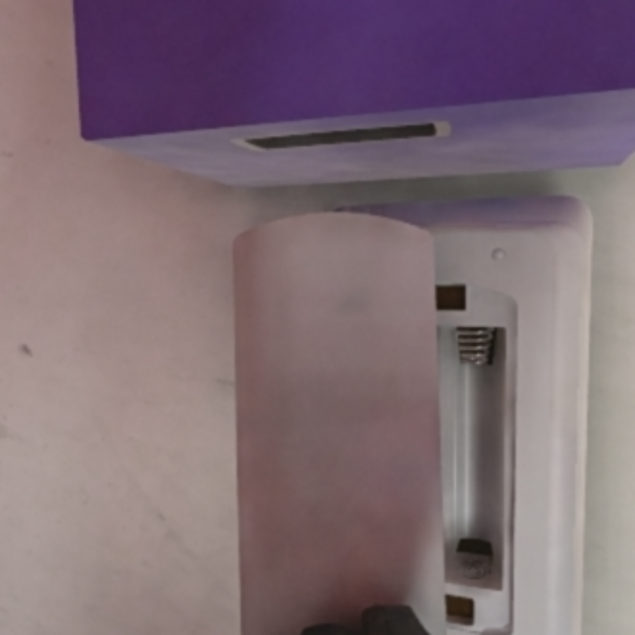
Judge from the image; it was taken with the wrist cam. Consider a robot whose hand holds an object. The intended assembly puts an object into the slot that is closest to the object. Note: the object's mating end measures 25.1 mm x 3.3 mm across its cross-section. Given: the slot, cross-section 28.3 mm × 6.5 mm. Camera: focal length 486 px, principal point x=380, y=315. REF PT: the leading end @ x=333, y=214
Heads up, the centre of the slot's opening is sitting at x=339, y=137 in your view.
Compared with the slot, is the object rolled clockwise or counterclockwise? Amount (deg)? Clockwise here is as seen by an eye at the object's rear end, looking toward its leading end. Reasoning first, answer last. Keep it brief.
Across its leading end, its midline runs from x=261, y=215 to x=405, y=213
Matched to the slot, that would run from x=268, y=220 to x=404, y=207
So it's rolled about 19° clockwise
So: Clockwise, 19°
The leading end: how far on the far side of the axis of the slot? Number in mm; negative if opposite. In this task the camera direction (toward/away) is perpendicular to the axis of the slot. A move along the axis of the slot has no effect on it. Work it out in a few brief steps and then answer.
Leading end at x=333, y=214, slot at x=339, y=137
Gap along the axis ≈ 12.1 mm
Pushed straight in, it lands at x=332, y=115
Its miss has a component of 21.3 px to the near side
Scale that way ≈ 2.21 px/mm
Offset = 21.3 / 2.21 = 9.6 mm
So: -9.6
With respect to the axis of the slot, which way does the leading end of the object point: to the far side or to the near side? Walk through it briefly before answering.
If it were straight, the object would be seen about 83° from end-on
It's seen about 77° from end-on
Its rear end leans 83 - 77 = 6° to the near side, so its leading end points to the far side
So: Far side
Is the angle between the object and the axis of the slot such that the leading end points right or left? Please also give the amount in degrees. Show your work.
Leading end at x=333, y=214
50 mm back along its center line: x=344, y=611
If it were straight, that would be at x=339, y=586
The difference has a component of 4.9 px right
At about 7.68 px/mm, that's 4.9 / 7.68 = 0.6 mm
Its rear end leans asin(0.6 / 50) = 1° that way, so its leading end points left
So: Left, 1°
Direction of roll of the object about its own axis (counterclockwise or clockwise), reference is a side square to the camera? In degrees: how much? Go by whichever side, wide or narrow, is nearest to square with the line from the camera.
Counterclockwise, 1°
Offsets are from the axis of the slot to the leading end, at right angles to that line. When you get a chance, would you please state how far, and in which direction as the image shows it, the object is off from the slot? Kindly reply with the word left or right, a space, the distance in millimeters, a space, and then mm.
left 0.9 mm
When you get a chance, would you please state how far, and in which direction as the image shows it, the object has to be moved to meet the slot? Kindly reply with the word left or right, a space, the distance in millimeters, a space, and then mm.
right 0.9 mm
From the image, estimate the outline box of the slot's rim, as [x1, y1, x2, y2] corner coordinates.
[240, 122, 439, 149]
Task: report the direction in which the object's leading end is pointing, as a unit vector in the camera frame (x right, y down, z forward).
[-0.03, -1.00, 0.02]
